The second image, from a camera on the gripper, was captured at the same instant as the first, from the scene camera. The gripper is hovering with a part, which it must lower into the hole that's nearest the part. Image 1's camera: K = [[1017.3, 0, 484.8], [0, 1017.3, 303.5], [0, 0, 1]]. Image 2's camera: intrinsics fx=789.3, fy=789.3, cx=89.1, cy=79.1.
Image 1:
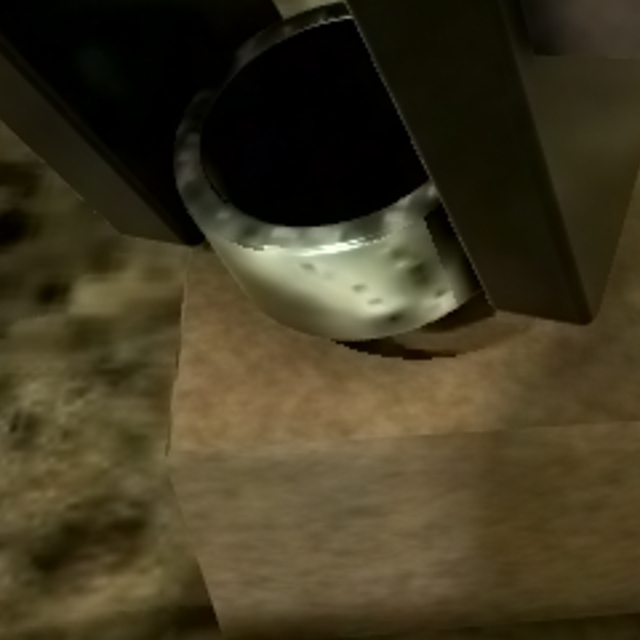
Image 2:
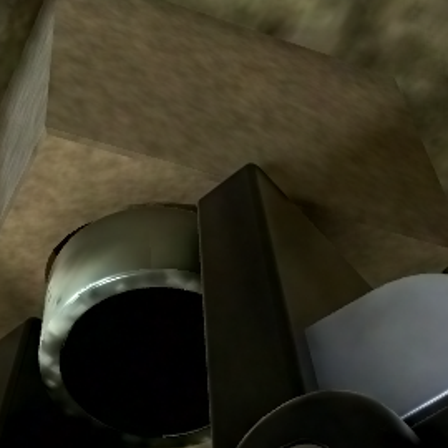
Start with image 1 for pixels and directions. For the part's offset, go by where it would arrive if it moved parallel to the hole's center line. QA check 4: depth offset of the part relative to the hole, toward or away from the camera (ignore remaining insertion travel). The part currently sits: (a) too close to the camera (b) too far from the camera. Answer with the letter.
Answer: a
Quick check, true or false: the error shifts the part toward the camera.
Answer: True
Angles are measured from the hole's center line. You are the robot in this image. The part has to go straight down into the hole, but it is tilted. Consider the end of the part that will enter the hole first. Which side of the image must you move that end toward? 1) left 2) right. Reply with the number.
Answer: 1
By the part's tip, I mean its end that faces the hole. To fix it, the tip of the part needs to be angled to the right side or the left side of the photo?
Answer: It needs to be angled to the left side.
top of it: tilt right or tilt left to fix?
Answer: right
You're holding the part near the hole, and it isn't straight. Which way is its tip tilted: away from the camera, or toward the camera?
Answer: away
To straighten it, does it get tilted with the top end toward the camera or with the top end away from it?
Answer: Top away
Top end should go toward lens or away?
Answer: away
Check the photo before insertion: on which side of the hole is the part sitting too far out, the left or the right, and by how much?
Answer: The left, 3 mm
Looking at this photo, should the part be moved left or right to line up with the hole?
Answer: It should be moved right.
